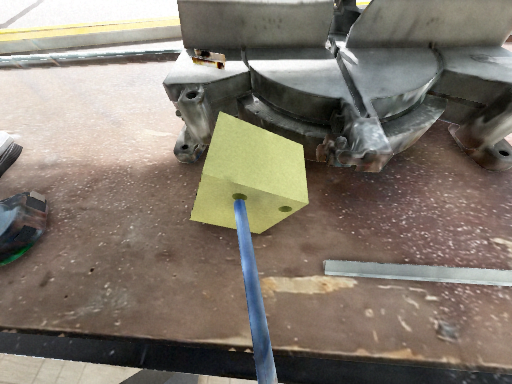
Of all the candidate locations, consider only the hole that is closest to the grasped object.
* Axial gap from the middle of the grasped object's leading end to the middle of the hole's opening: 4.7 mm
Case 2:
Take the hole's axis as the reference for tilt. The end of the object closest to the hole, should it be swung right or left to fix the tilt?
It should be swung right.
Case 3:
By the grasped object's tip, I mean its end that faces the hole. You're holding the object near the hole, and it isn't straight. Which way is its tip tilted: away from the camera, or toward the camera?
away
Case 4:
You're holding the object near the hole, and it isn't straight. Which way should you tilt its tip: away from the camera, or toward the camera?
toward
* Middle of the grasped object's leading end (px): (238, 201)
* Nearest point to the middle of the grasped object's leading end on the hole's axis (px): (238, 203)
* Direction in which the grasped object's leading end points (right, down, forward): [-0.19, -0.79, 0.58]
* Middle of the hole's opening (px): (239, 197)
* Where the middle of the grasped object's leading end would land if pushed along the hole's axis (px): (239, 195)
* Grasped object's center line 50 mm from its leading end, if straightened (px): (227, 281)
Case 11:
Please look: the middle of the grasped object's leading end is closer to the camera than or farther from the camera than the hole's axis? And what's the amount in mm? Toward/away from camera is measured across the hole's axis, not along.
Closer, 2.6 mm
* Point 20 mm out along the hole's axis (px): (236, 223)
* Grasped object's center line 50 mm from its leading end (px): (251, 279)
